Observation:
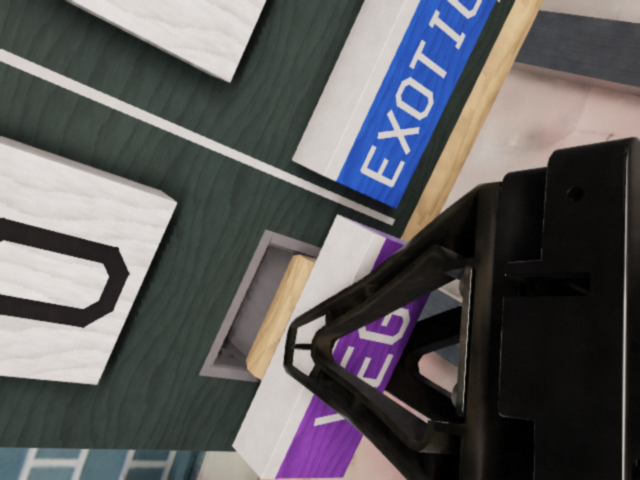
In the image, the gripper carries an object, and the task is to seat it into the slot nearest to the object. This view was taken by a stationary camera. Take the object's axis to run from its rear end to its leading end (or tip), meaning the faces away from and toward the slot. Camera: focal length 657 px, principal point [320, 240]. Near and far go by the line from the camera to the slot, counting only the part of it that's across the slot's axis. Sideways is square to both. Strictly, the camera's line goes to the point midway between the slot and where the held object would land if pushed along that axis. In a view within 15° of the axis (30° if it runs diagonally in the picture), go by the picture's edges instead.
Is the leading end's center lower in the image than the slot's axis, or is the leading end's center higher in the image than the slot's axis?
higher
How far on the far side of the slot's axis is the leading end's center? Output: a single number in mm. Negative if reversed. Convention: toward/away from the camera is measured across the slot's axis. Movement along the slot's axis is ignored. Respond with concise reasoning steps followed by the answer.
Leading end at [286, 311], slot at [265, 310]
Gap along the axis ≈ 2.2 mm
Pushed straight in, it lands at [282, 308]
Its miss has a component of 12.4 px further from the camera
Scale that way ≈ 2.19 px/mm
Offset = 12.4 / 2.19 = 5.7 mm
Answer: 5.7
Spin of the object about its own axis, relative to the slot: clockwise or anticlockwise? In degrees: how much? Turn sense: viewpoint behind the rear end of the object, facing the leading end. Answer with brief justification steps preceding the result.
Across its leading end, its midline runs from [262, 364] to [310, 258]
Matched to the slot, that would run from [262, 364] to [310, 258]
So it's rolled about 0°
Answer: 0°
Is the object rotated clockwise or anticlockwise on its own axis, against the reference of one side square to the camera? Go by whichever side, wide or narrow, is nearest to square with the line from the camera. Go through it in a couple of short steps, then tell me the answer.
Across its leading end, its midline runs from [262, 364] to [310, 258]
Square to the camera, that would run from [250, 359] to [321, 264]
So it's rolled about 18° anticlockwise
Answer: anticlockwise
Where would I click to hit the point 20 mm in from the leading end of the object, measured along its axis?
[323, 340]
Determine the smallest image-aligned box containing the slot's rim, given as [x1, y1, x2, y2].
[213, 244, 314, 371]
